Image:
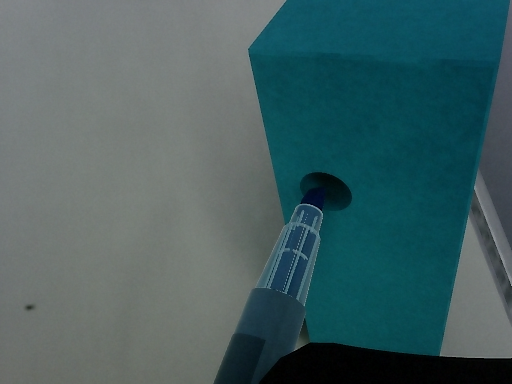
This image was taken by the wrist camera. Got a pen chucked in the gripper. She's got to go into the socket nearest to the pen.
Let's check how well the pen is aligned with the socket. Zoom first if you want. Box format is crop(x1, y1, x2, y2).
crop(190, 100, 430, 340)
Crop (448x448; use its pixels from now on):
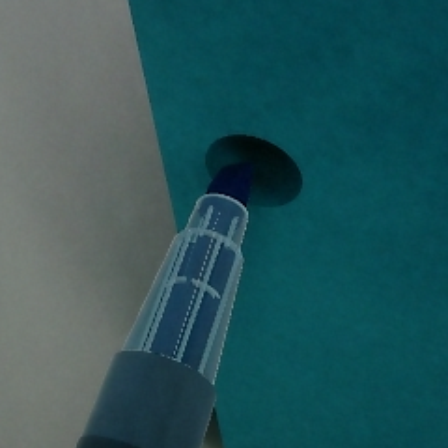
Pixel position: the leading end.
[238, 164]
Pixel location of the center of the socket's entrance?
[252, 172]
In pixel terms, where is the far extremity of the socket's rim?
[239, 200]
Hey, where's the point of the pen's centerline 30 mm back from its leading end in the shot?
[154, 406]
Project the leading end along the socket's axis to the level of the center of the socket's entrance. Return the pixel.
[239, 162]
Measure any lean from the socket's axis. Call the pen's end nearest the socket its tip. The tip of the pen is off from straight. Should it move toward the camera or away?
away
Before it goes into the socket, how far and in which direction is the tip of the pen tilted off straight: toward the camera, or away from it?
6° toward the camera
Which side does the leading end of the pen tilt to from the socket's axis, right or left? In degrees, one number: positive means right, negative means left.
-4
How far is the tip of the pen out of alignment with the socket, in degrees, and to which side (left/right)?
4 degrees, left
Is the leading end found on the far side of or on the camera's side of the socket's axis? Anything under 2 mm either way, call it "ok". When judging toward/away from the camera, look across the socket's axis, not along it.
ok
